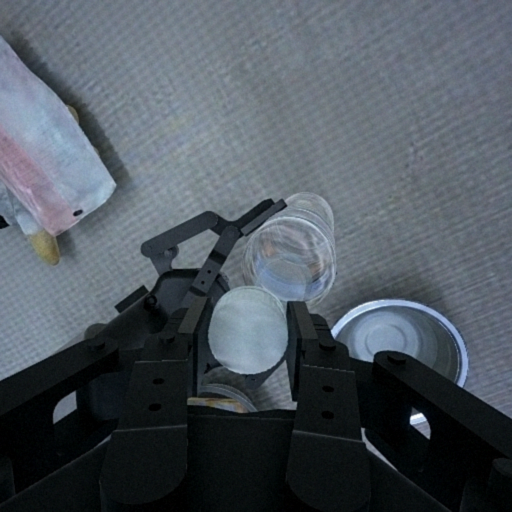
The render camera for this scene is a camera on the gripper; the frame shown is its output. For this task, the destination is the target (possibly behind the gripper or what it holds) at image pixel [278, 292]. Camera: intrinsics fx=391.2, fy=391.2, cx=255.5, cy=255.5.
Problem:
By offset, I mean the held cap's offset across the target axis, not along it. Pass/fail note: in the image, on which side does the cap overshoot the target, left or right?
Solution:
Left

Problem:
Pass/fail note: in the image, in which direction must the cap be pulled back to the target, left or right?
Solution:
Right

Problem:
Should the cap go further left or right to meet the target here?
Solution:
right

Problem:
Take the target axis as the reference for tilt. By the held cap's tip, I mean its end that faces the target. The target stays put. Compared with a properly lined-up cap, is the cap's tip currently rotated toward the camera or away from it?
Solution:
The tip is rotated 6° away from the camera.

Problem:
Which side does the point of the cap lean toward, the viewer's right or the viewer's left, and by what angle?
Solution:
The viewer's left, 7°

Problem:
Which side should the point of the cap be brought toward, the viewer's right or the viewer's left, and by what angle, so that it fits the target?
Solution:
The viewer's right, 7°
